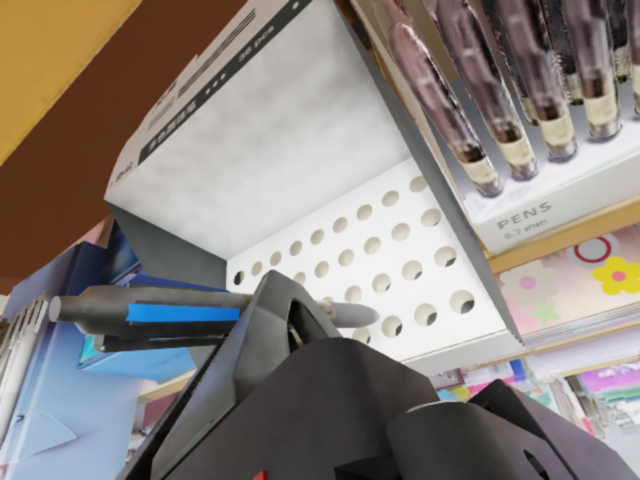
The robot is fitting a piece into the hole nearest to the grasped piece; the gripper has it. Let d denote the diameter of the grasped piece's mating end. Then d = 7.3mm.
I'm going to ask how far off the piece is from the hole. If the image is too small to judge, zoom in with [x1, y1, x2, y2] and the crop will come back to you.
[330, 270, 430, 370]
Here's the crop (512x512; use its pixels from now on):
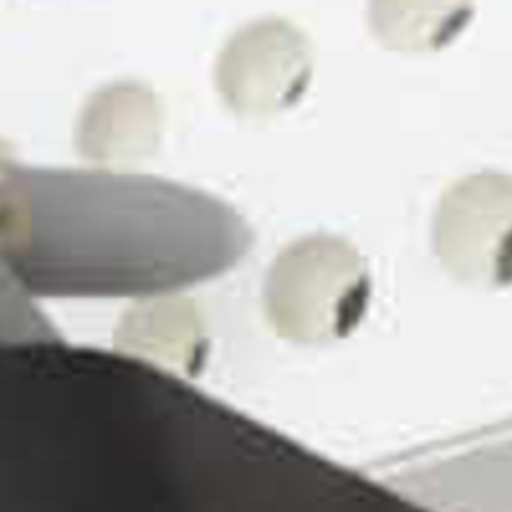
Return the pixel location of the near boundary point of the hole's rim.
(364,315)
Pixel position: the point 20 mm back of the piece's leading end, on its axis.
(151,235)
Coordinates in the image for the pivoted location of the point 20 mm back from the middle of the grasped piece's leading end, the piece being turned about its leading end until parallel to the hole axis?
(141,180)
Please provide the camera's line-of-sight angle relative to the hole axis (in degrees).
29°
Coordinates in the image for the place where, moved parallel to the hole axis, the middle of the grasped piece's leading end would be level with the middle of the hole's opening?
(300,267)
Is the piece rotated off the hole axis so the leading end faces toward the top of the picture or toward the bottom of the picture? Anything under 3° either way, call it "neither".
Up
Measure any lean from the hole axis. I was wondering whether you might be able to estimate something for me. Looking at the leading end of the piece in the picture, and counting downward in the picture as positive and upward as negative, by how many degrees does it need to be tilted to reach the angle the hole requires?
+11°
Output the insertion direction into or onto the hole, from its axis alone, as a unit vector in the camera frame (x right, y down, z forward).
[0.59, 0.40, 0.70]
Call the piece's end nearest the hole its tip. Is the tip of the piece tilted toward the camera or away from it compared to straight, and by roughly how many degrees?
Away from the camera, 9°
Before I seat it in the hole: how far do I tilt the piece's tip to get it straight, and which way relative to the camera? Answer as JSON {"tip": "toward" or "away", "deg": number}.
{"tip": "toward", "deg": 9}
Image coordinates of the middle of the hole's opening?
(315,289)
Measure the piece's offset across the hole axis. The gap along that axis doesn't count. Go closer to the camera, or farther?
Closer.
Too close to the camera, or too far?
Too far.
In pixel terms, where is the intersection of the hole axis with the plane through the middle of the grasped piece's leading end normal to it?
(261,260)
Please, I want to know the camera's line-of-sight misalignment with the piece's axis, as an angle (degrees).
25°
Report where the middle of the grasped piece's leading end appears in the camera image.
(246,237)
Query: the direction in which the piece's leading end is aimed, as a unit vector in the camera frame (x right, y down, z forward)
[0.55, 0.18, 0.82]
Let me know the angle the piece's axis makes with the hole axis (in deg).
14°
